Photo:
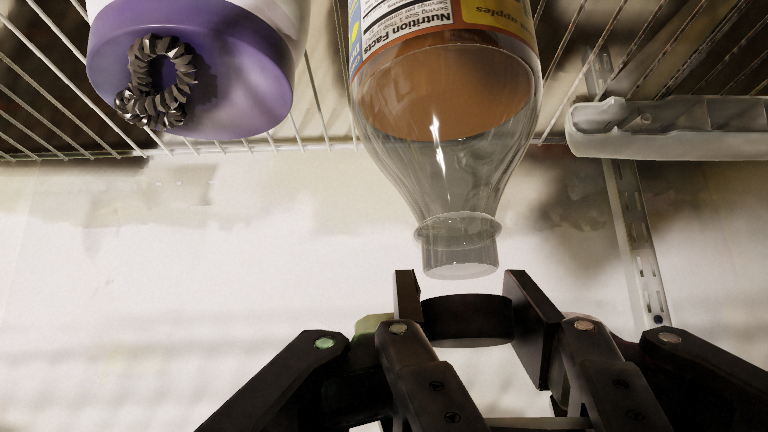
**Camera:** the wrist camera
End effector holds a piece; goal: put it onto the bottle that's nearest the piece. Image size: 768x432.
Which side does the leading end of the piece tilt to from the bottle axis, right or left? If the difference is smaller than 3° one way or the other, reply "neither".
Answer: neither
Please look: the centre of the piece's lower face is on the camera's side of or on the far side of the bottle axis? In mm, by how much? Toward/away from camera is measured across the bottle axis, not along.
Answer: 3 mm to the far side
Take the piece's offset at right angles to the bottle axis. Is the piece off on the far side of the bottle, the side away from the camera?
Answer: Yes
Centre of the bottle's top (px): [460, 272]
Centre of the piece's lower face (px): [464, 303]
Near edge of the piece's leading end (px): [463, 293]
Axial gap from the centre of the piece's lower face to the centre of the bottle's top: 9 mm
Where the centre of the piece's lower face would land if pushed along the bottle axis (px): [461, 275]
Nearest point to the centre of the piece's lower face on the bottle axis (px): [462, 301]
